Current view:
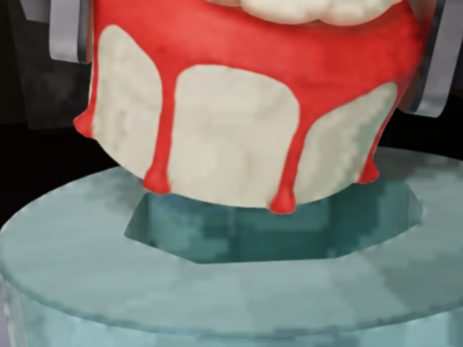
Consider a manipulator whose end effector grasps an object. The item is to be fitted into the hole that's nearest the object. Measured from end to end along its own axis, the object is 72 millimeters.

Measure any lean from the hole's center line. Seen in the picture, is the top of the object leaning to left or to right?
right

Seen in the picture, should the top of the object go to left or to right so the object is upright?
left

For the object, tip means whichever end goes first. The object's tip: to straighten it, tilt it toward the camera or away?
Toward, by 18°.

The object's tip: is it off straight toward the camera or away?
Away, by 18°.
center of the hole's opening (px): [273, 205]
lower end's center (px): [234, 122]
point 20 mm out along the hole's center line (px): [270, 121]
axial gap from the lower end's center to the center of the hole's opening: 20.5 mm
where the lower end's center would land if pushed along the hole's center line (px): [240, 209]
